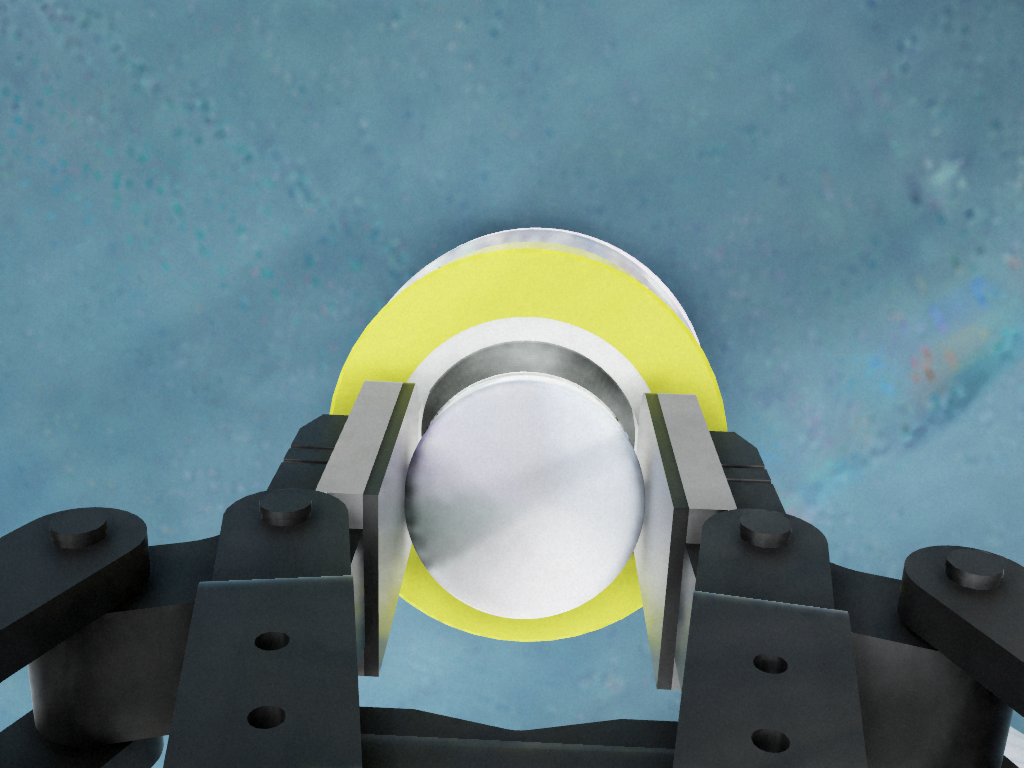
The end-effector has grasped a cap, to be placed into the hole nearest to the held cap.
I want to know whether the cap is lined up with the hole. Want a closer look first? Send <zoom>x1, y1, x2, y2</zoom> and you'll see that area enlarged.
<zoom>330, 288, 810, 768</zoom>
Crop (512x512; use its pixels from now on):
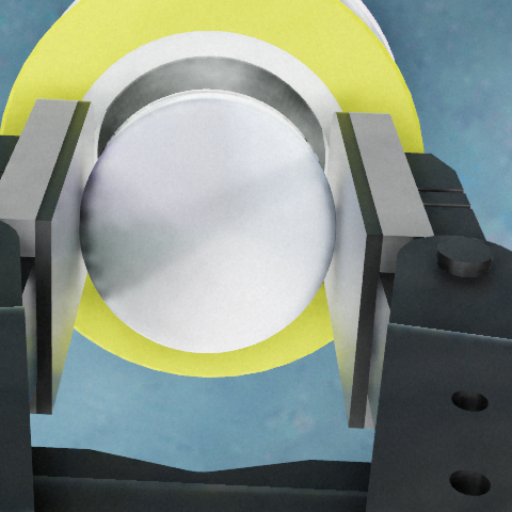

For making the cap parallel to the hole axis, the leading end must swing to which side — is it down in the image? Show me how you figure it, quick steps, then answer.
Leading end at [209, 201]
10 mm back along its center line: [207, 214]
If it were straight, that would be at [207, 220]
The difference has a component of 5.5 px up in the image
At about 7.98 px/mm, that's 5.5 / 7.98 = 0.7 mm
Its rear end leans asin(0.7 / 10) = 4° that way, so its leading end points down in the image
So: No

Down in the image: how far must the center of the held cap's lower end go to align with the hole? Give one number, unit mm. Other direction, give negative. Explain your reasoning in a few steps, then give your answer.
Leading end at [209, 201], hole at [209, 173]
Gap along the axis ≈ 2.1 mm
Pushed straight in, it lands at [209, 197]
Its miss has a component of 24.2 px down in the image
Scale that way ≈ 7.44 px/mm
Offset = 24.2 / 7.44 = 3.3 mm
So: -3.3
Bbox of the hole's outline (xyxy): [88, 56, 331, 288]
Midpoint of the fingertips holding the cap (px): [208, 198]
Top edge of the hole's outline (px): [209, 52]
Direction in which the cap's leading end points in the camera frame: [0.02, -0.08, 1.00]
